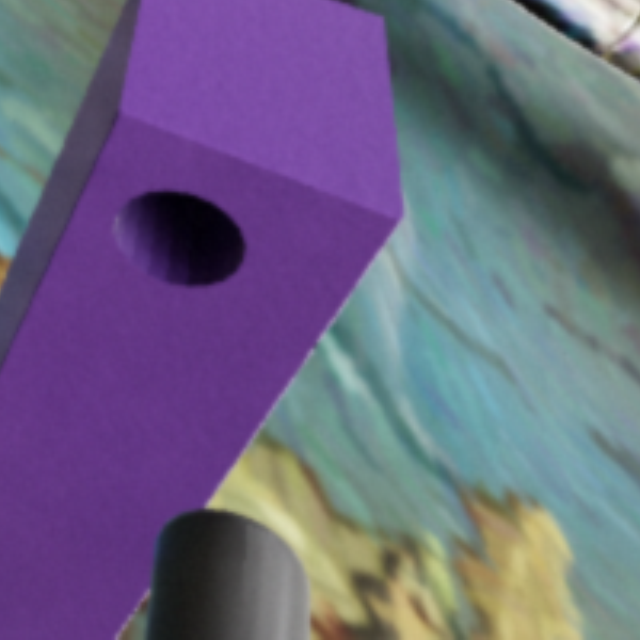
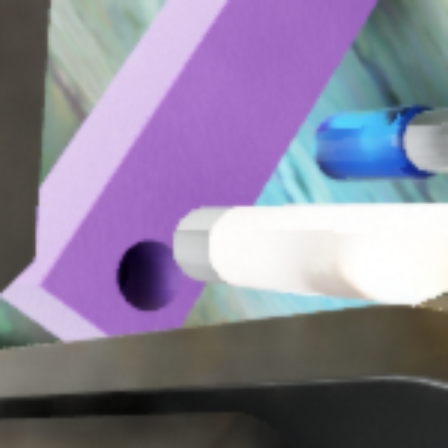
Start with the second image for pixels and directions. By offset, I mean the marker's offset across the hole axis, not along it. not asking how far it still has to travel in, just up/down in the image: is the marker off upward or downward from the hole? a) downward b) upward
b

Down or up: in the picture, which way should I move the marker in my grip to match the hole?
down

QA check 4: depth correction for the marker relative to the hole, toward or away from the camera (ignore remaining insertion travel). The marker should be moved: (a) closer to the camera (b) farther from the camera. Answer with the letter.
b
